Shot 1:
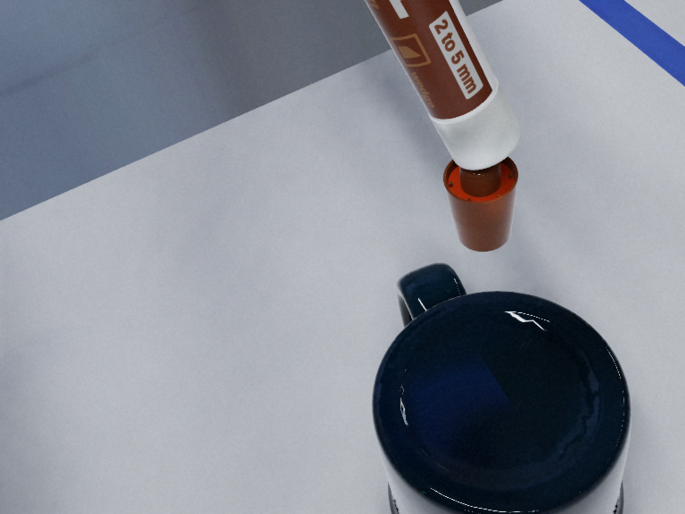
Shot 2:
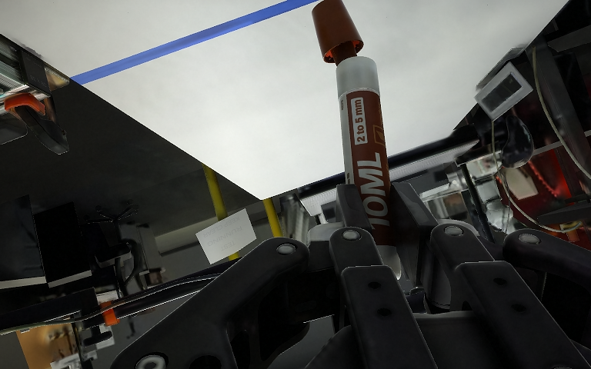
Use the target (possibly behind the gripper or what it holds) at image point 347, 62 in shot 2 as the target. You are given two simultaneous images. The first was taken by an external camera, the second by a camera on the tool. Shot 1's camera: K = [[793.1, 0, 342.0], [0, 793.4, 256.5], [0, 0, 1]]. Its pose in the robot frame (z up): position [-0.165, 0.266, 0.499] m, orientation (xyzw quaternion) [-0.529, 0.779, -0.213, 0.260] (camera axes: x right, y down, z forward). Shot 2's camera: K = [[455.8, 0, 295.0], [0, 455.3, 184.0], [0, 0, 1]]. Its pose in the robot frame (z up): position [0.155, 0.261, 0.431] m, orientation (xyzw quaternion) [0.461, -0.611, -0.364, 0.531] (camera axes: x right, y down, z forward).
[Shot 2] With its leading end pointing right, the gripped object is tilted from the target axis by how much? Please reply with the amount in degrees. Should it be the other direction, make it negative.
12
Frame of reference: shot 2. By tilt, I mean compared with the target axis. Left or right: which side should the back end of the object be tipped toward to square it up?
Right
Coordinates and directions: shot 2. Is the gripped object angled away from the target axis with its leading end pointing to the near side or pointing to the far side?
far side
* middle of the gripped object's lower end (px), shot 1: [486, 144]
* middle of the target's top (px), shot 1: [479, 160]
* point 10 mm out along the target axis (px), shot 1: [477, 131]
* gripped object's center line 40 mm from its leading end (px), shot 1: [418, 13]
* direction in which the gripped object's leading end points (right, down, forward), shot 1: [0.48, 0.62, 0.62]
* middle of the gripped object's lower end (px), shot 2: [356, 68]
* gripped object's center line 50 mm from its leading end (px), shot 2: [366, 173]
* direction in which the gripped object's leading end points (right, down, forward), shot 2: [-0.04, -0.93, 0.37]
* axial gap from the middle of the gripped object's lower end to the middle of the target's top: 3.9 mm
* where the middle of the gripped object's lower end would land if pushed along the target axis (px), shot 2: [353, 60]
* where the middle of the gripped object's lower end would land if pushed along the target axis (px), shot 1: [487, 155]
